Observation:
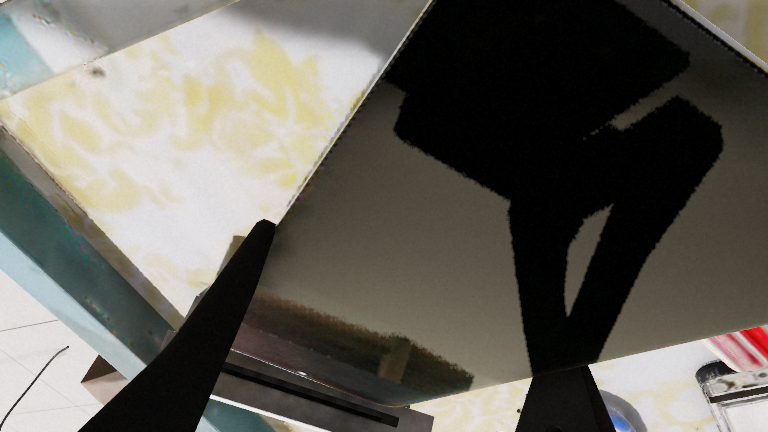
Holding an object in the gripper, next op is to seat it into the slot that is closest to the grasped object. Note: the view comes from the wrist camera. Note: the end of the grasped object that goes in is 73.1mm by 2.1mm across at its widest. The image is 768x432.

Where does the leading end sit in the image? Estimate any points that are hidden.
(299, 372)

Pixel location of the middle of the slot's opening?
(304, 392)

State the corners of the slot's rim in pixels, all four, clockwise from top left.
(206, 355), (399, 417), (397, 428), (202, 366)

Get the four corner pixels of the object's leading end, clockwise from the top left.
(217, 337), (376, 399), (374, 404), (215, 343)

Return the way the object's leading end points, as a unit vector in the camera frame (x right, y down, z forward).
[-0.44, 0.40, 0.80]

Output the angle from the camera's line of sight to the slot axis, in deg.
10

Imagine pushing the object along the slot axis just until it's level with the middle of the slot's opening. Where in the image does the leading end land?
(296, 374)

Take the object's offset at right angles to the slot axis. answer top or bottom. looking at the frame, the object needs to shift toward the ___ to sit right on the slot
bottom

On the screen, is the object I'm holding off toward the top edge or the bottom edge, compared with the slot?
top

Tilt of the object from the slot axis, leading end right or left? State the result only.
left

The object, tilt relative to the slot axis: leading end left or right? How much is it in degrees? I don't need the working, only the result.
8° left

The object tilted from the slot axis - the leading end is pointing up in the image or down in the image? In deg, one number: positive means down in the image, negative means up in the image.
4

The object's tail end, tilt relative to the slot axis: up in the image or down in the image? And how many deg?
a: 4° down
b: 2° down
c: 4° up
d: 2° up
c

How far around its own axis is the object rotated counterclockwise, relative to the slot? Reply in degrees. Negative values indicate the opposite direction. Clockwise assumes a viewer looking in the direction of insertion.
-2

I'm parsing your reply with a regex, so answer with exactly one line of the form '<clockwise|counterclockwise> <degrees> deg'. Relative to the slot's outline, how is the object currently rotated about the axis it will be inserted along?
clockwise 2 deg
